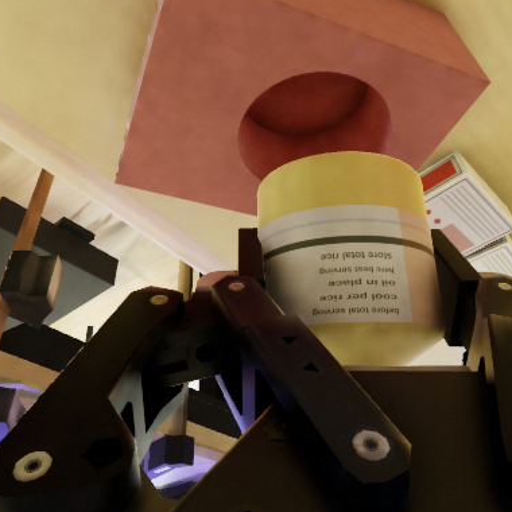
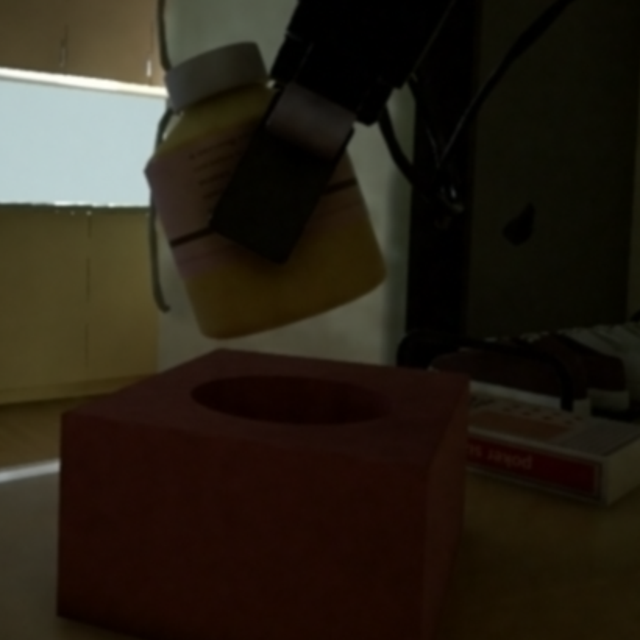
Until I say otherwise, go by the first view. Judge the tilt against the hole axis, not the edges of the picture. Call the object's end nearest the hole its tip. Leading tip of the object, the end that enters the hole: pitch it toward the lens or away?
Away

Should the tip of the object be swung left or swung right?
It should be swung left.

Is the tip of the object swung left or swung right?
It's swung right.

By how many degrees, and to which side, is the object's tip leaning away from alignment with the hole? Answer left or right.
7.6 degrees, right

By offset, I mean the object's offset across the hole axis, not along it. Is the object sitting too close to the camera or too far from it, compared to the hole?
Too far

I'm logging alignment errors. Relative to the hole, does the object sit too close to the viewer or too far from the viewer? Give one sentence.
It sits too far from the viewer.

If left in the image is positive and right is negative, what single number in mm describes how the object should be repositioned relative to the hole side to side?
+4.1 mm
